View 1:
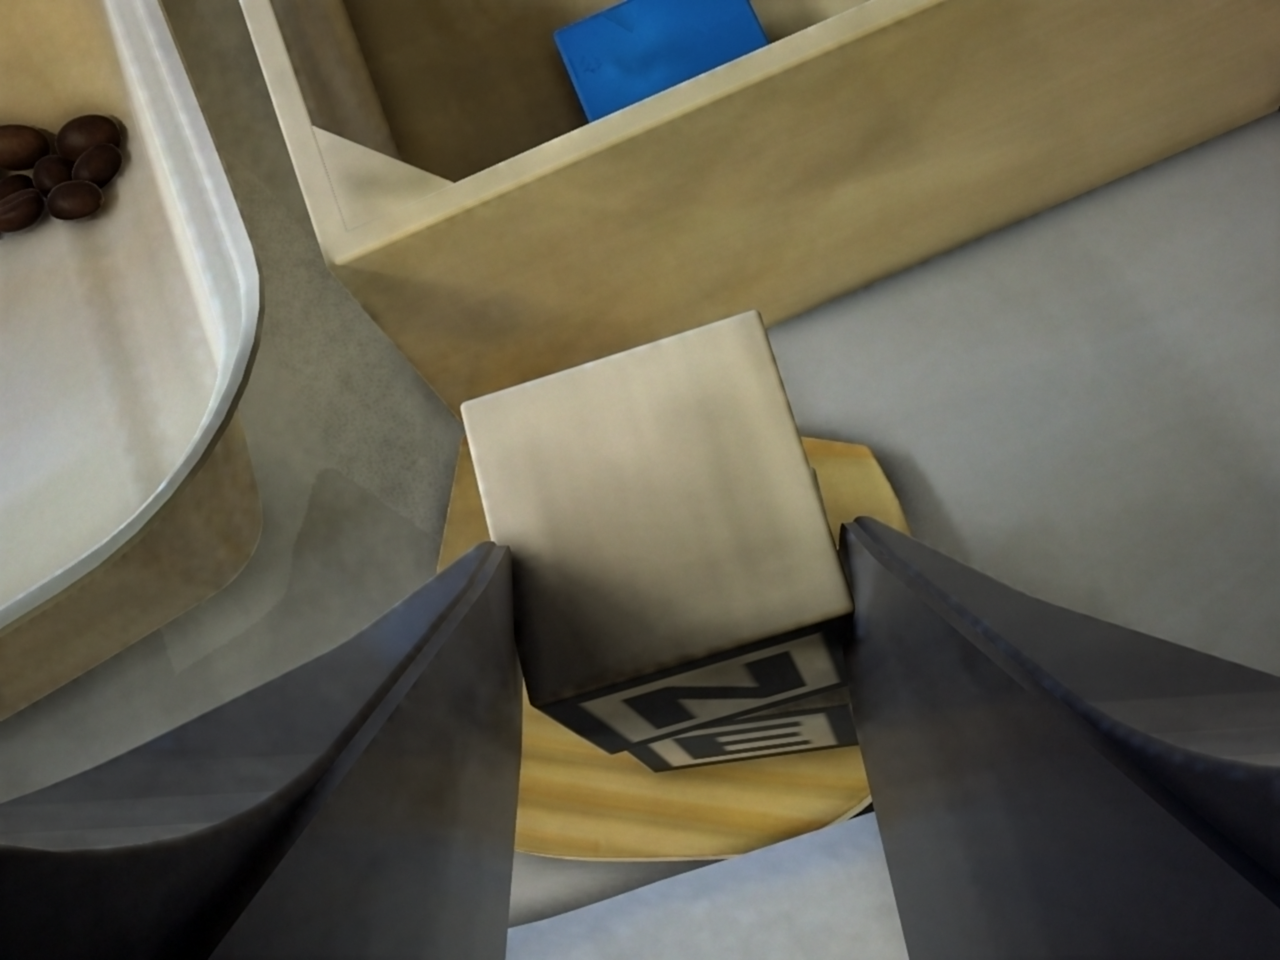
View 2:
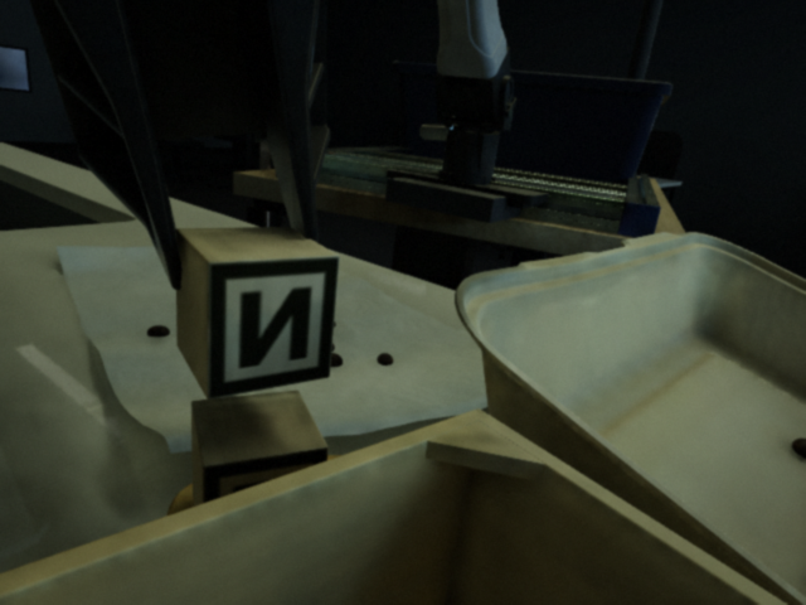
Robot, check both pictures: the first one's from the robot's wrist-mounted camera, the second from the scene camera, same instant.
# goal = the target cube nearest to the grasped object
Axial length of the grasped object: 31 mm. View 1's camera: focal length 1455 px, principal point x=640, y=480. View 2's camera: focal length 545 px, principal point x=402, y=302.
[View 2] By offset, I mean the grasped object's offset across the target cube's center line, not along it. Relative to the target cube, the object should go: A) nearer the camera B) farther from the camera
A

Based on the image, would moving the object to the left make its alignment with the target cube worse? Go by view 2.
Yes

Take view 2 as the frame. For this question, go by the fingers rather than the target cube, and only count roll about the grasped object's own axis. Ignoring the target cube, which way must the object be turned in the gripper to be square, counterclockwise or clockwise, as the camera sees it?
It must be turned clockwise in the gripper.

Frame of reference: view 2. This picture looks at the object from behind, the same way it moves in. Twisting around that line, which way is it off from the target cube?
Counterclockwise.
